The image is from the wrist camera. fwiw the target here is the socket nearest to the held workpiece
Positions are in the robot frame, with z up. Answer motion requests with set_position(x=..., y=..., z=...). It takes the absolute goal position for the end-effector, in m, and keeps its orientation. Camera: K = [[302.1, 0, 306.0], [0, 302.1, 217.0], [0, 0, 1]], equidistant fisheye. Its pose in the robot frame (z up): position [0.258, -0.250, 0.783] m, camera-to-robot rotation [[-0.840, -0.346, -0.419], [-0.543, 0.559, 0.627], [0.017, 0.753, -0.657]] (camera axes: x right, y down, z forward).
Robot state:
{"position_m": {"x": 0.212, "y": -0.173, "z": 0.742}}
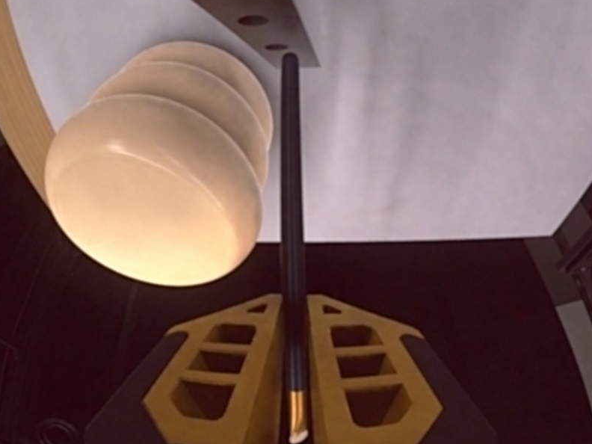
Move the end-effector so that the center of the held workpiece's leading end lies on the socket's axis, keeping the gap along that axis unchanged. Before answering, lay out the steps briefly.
Now at {"x": 0.212, "y": -0.173, "z": 0.742}
Move by {"x": 0.001, "y": 0.005, "z": -0.005}
x: 0.212 + 0.001 = 0.213
y: -0.173 + 0.005 = -0.168
z: 0.742 - 0.005 = 0.737
Answer: set_position(x=0.213, y=-0.168, z=0.737)

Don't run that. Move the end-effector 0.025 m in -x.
set_position(x=0.187, y=-0.173, z=0.742)
